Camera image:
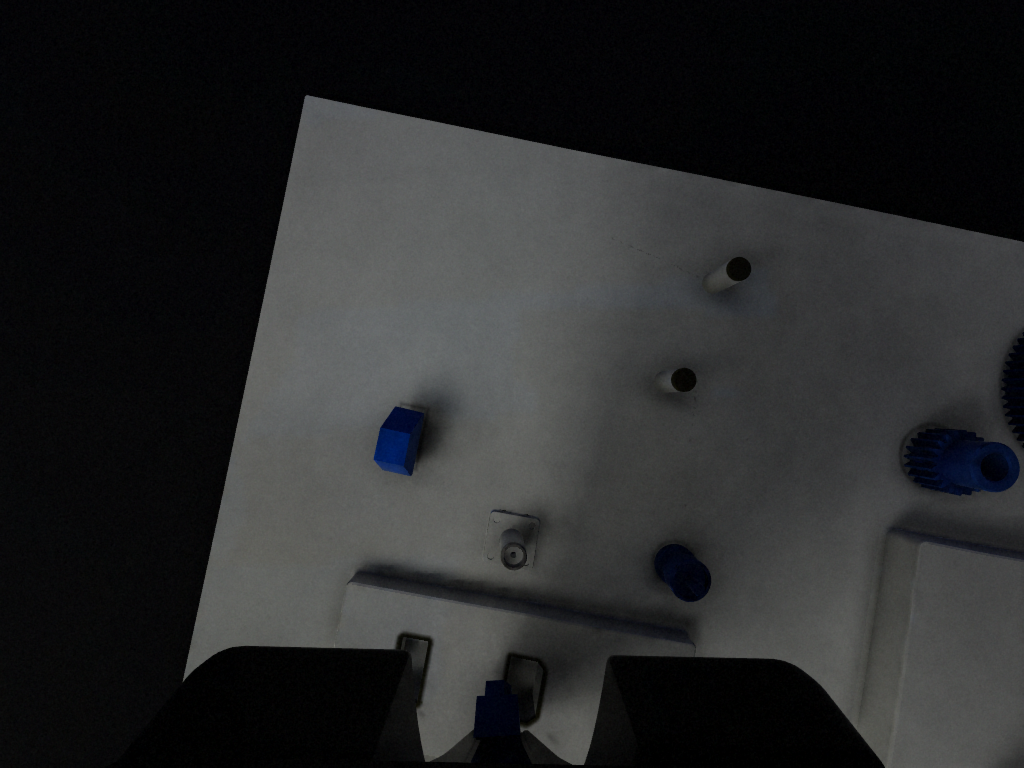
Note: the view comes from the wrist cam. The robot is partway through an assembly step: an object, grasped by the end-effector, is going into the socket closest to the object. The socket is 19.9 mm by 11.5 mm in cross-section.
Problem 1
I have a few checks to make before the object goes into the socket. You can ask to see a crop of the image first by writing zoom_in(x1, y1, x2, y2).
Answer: zoom_in(410, 578, 600, 768)
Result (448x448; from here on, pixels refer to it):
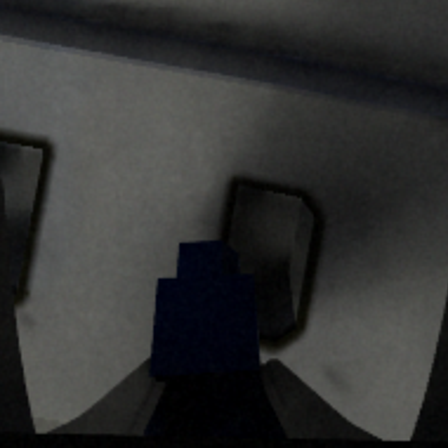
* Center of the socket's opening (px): (265, 265)
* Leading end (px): (212, 303)
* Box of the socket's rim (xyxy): [215, 188, 313, 340]
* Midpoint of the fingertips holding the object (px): (207, 393)
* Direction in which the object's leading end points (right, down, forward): [-0.02, 0.02, 1.00]
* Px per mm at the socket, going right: 7.2
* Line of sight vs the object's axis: 35°
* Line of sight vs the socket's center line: 33°
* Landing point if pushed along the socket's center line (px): (212, 276)

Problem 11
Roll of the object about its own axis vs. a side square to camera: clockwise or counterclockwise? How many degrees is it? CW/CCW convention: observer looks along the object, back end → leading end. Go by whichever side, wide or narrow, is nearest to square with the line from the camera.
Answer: 4° counterclockwise

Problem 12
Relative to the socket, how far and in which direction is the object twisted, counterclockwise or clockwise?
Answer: It's twisted 14° counterclockwise.

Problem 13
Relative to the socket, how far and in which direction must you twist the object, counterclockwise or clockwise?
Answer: Twist it 14° clockwise.

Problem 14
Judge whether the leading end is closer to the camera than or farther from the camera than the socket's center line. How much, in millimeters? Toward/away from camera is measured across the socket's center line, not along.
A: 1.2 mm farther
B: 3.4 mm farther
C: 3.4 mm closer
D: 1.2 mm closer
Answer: A
